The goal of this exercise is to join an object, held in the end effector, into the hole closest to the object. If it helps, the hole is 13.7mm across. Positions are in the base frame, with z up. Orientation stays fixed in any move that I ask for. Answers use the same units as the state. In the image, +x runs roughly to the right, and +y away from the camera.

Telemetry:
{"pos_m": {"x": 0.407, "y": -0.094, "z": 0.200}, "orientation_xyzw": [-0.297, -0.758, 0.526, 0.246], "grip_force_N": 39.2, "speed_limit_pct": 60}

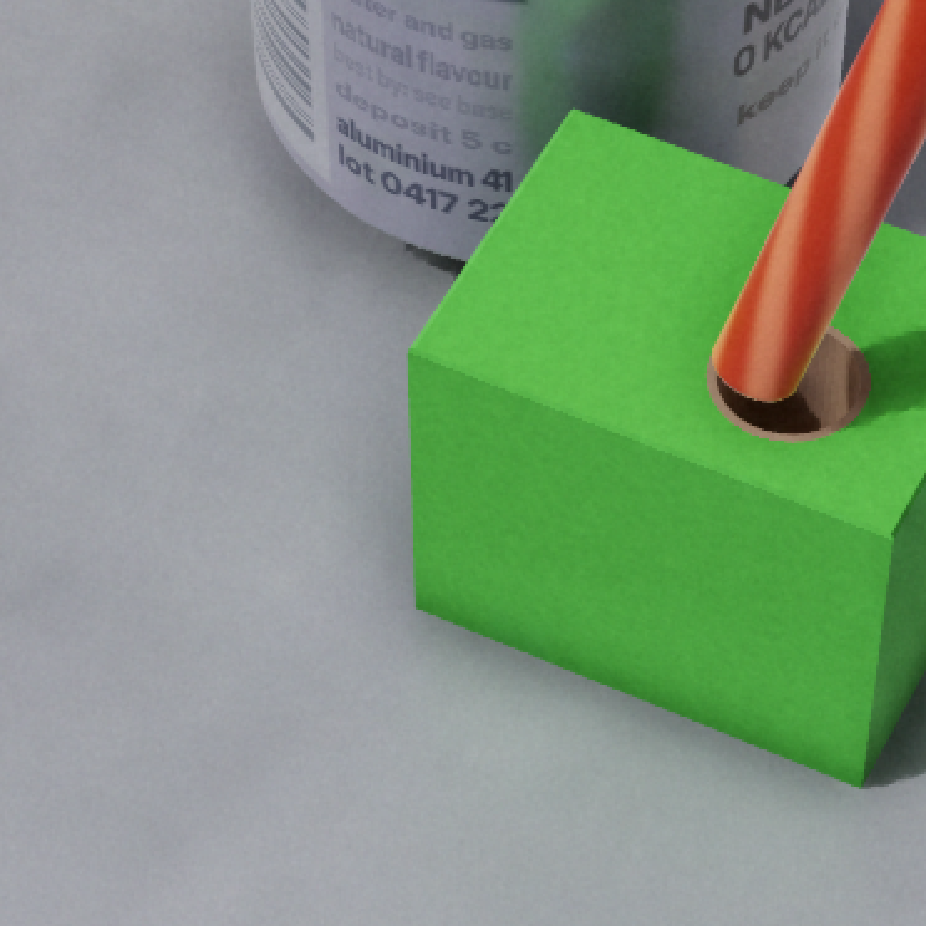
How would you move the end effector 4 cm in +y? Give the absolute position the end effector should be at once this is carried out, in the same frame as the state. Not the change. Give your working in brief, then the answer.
Now at {"x": 0.407, "y": -0.094, "z": 0.200}
Move by {"x": 0.000, "y": 0.040, "z": 0.000}
x: 0.407 + 0.000 = 0.407
y: -0.094 + 0.040 = -0.054
z: 0.200 + 0.000 = 0.200
=> {"x": 0.407, "y": -0.054, "z": 0.200}

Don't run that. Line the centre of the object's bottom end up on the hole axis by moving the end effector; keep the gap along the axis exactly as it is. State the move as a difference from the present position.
{"x": 0.003, "y": 0.005, "z": 0.000}
